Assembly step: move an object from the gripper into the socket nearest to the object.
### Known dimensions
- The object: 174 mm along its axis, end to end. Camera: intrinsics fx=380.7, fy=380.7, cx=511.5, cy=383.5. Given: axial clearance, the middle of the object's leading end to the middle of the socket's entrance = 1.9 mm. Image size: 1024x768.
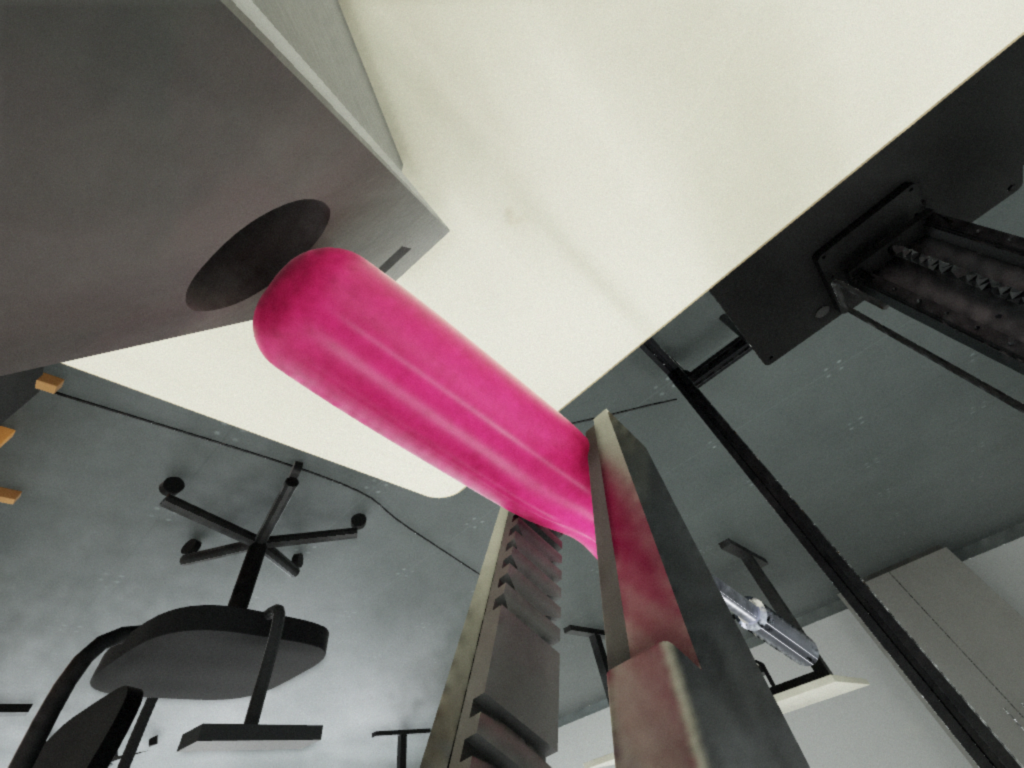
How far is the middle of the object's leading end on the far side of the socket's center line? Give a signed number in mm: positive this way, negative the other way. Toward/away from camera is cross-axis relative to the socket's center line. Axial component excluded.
3.4
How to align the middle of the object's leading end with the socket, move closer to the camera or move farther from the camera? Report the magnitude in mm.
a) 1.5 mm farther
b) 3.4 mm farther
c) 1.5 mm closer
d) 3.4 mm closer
d
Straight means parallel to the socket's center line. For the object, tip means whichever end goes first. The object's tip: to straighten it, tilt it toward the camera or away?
Away, by 4.3°.
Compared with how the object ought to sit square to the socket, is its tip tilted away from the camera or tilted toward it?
Toward it
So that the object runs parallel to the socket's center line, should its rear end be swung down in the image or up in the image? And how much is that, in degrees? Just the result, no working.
Down, 10.8°
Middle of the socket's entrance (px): [265, 257]
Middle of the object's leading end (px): [275, 278]
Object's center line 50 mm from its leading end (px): [519, 451]
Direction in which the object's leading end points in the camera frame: [-0.73, -0.57, -0.37]
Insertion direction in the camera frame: [-0.64, -0.72, -0.26]
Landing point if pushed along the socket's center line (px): [264, 268]
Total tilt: 11.6°
